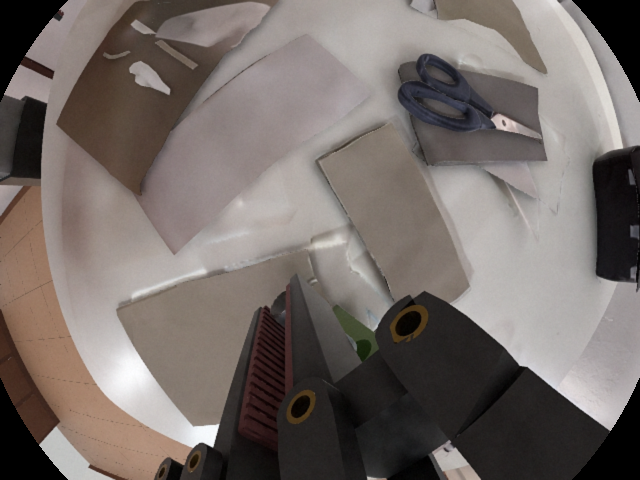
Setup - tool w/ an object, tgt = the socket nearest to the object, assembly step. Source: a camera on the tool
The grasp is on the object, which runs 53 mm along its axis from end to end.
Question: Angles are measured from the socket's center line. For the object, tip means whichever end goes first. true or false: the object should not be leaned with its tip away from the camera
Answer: true
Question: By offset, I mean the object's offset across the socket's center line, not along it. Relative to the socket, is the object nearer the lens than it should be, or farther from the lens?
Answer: Farther
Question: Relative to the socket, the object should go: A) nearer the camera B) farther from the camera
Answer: A
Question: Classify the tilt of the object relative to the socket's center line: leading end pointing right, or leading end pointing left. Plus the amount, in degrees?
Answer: Right, 8°
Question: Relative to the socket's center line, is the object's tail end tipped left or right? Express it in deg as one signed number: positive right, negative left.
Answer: -8
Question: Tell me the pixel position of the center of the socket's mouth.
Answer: (355, 354)
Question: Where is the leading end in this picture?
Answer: (347, 351)
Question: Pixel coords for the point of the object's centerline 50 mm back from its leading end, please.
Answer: (285, 307)
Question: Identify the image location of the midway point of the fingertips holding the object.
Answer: (291, 311)
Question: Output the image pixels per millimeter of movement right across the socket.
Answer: 1.8
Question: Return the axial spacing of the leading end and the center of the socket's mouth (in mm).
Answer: 2.2 mm
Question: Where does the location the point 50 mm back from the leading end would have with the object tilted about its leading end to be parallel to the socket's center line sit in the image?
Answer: (290, 288)
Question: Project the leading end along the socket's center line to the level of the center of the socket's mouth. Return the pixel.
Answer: (349, 353)
